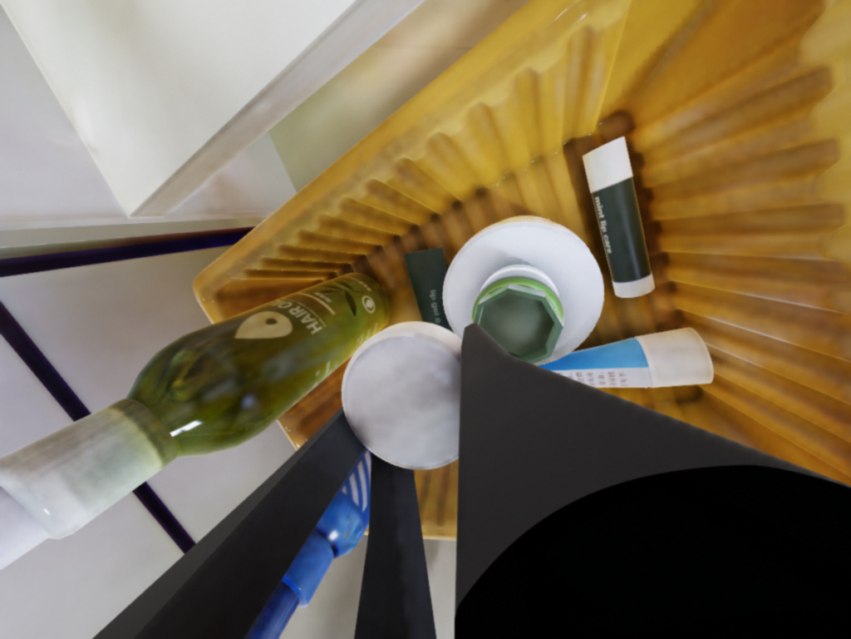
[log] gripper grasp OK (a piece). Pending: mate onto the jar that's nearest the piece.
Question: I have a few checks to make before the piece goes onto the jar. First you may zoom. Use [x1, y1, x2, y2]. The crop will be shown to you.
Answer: [370, 250, 670, 550]
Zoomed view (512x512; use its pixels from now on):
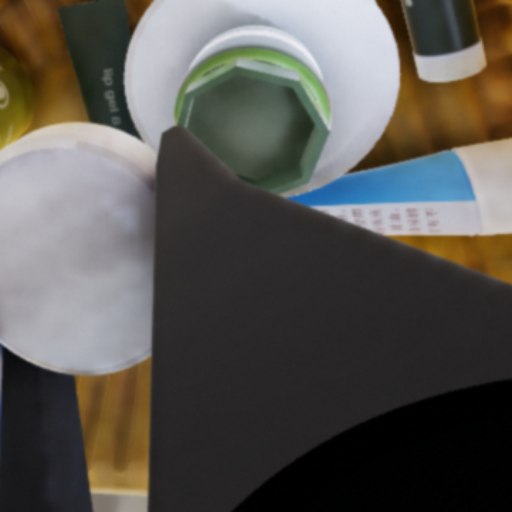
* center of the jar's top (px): [246, 138]

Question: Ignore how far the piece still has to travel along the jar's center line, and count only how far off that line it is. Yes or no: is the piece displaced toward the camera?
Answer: No

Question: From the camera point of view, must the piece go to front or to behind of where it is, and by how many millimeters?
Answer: To front, 10.4 mm

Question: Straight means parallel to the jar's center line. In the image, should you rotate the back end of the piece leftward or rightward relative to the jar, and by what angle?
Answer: Leftward, 3°

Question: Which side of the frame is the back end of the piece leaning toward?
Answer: Right
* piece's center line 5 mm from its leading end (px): [74, 246]
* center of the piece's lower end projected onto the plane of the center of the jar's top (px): [136, 148]
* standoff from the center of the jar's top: 28.6 mm
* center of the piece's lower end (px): [83, 232]

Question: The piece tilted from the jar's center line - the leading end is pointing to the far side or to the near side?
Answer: far side

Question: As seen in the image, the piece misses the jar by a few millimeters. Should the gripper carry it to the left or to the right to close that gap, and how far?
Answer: To the right, 18.0 mm

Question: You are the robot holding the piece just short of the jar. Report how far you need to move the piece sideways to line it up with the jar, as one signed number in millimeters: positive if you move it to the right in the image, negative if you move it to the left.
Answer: +18.0 mm
